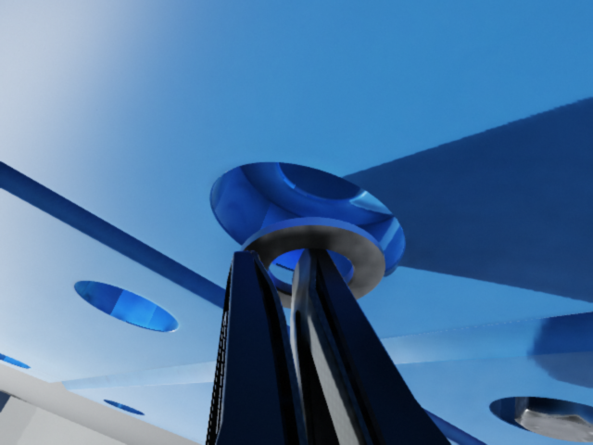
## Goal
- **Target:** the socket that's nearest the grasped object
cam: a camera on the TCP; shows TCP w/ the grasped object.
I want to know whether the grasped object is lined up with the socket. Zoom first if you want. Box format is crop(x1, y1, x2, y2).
crop(80, 90, 420, 430)
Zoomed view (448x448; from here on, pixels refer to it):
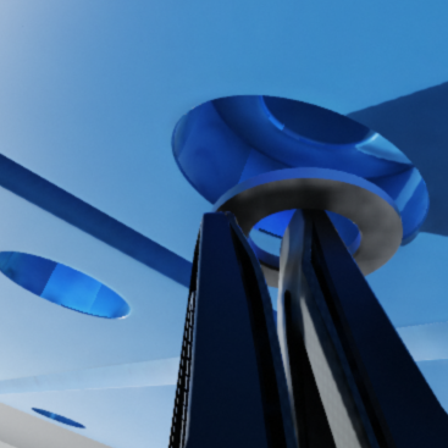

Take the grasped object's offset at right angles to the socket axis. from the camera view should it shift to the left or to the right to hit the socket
to the left

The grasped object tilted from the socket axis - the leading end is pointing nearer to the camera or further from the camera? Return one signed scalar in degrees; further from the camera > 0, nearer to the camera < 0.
10

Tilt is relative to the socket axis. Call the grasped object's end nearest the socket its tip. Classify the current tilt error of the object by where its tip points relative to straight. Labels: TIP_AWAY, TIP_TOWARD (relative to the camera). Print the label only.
TIP_AWAY

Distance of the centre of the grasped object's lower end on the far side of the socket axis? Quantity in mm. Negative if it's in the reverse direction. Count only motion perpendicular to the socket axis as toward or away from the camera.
4.2

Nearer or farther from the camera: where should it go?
nearer
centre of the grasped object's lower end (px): (304, 228)
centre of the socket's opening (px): (295, 184)
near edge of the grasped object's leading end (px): (320, 166)
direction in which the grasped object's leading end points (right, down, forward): [0.00, -0.77, 0.64]
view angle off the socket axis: 59 degrees
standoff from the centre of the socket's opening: 4.7 mm
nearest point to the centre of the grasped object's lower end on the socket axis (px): (286, 209)
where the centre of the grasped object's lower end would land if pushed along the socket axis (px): (311, 203)
